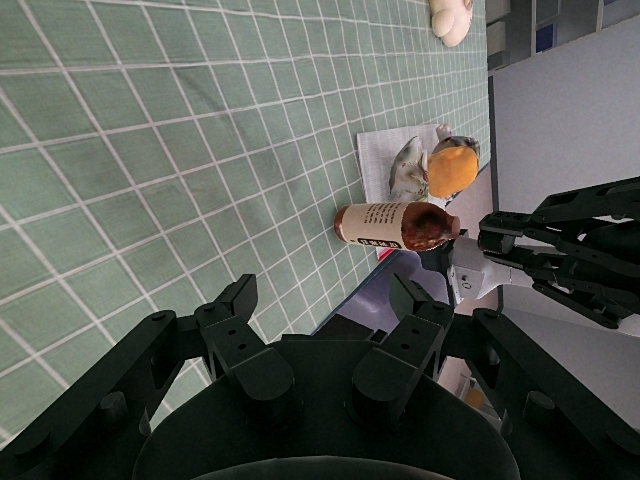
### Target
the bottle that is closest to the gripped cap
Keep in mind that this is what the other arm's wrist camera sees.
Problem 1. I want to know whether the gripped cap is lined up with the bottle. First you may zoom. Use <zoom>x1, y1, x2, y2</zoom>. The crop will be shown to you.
<zoom>420, 180, 520, 280</zoom>
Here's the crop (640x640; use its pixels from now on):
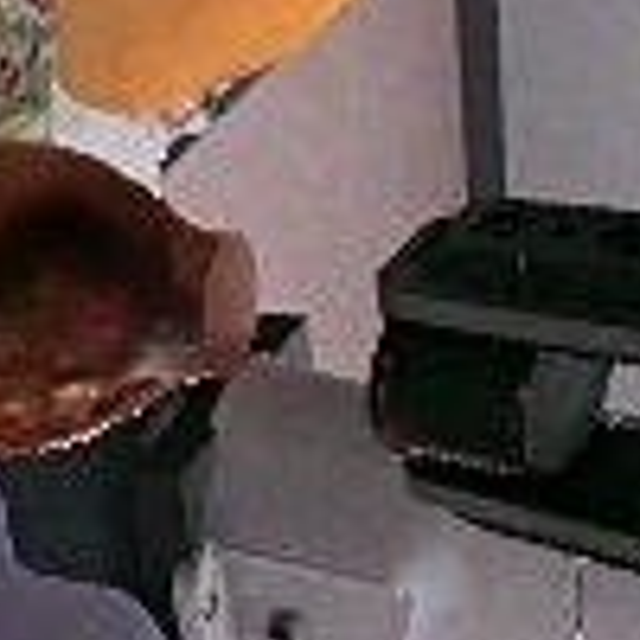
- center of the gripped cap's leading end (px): [423, 360]
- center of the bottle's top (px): [231, 305]
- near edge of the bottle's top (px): [203, 303]
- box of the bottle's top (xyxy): [203, 231, 258, 378]
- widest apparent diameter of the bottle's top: 147 px
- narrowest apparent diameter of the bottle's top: 54 px
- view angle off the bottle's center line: 71°
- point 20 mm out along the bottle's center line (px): [362, 310]
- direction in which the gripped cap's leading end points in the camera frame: [-0.48, -0.21, 0.85]
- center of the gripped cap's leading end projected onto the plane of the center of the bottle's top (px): [245, 350]
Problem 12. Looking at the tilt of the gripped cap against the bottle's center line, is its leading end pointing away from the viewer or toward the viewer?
away
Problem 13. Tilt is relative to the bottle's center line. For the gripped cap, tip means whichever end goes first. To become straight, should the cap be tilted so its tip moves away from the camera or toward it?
It should be tilted so its tip moves toward the camera.
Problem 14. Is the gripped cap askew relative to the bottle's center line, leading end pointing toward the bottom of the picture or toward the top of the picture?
up
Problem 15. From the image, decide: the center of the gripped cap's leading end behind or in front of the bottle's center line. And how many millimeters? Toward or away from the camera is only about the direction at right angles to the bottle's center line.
Hard to tell from this view: somewhere between 1.0 mm behind and 14.0 mm behind. A closer look or another angle would help.
